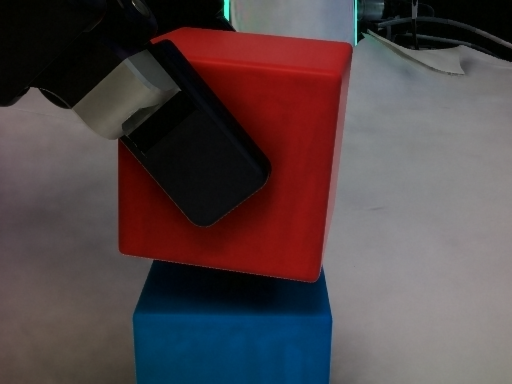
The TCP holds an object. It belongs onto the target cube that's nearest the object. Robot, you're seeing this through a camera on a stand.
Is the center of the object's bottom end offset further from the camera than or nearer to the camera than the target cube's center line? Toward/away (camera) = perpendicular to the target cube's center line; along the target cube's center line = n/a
Nearer
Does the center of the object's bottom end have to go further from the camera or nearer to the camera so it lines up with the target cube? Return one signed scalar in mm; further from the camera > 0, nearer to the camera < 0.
3.1
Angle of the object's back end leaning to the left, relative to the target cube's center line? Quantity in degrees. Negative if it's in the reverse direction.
-3.6
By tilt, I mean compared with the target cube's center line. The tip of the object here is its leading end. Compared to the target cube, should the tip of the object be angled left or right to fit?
Right.
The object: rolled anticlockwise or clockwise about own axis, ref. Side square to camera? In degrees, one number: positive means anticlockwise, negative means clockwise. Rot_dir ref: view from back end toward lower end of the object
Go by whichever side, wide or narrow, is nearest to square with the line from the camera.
-10.5
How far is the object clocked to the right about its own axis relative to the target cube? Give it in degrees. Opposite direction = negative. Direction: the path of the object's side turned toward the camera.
-9.2
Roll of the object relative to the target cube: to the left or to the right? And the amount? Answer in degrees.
Left, 9.2°
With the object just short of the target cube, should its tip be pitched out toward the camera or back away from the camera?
Out toward the camera
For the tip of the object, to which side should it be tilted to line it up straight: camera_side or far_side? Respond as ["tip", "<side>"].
["tip", "camera_side"]
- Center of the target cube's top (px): [236, 272]
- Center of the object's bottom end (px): [236, 230]
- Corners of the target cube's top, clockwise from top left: [160, 236], [319, 238], [333, 317], [130, 314]
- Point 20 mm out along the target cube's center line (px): [235, 205]
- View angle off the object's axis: 66.3°
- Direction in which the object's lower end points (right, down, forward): [-0.07, 0.94, 0.35]
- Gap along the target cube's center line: 13.8 mm
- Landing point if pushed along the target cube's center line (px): [236, 277]
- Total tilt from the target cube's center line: 3.9°
